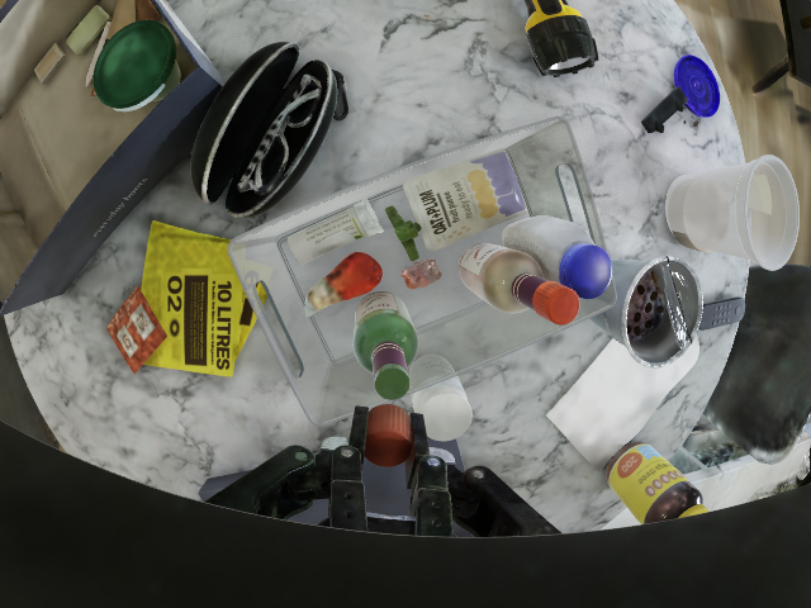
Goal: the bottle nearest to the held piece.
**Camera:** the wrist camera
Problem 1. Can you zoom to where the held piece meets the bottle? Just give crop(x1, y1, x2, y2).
crop(300, 320, 450, 470)
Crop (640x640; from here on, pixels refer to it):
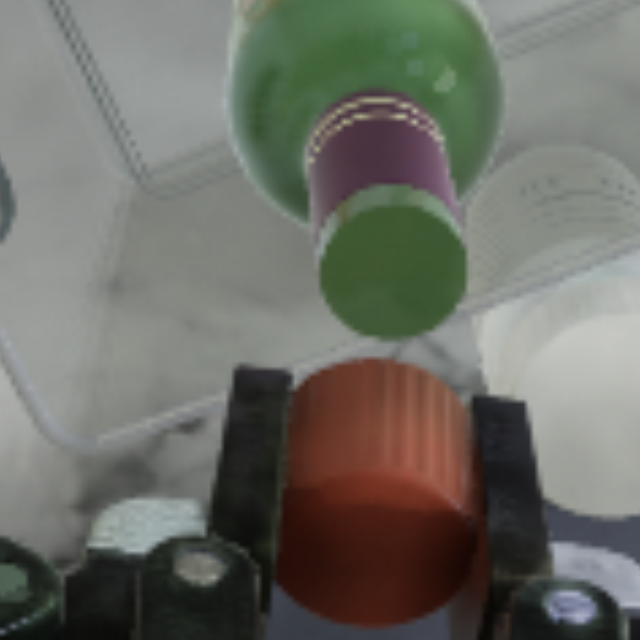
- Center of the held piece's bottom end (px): x=372, y=438
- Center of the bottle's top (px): x=394, y=273
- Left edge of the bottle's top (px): x=318, y=283
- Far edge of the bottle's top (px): x=402, y=340
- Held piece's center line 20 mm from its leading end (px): x=370, y=544
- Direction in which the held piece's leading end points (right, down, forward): [-0.03, -0.33, 0.94]
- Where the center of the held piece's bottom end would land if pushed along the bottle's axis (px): x=359, y=315
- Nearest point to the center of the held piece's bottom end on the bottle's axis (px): x=413, y=391
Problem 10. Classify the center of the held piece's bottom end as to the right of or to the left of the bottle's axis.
Left
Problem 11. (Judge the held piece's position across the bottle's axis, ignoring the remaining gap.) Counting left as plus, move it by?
-5.5 mm
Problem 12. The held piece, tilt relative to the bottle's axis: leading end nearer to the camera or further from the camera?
Nearer
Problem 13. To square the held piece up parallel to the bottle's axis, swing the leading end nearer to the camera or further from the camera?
Further
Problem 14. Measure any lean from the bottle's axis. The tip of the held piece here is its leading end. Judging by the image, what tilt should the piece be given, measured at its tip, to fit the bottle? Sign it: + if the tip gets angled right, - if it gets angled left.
-5°
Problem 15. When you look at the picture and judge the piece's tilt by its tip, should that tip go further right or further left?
The tip should go further left.
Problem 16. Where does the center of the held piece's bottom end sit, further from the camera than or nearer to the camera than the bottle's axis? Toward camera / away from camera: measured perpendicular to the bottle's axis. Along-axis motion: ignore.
Further
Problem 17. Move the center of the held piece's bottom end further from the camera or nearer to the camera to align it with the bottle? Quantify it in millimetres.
Nearer, 5.7 mm
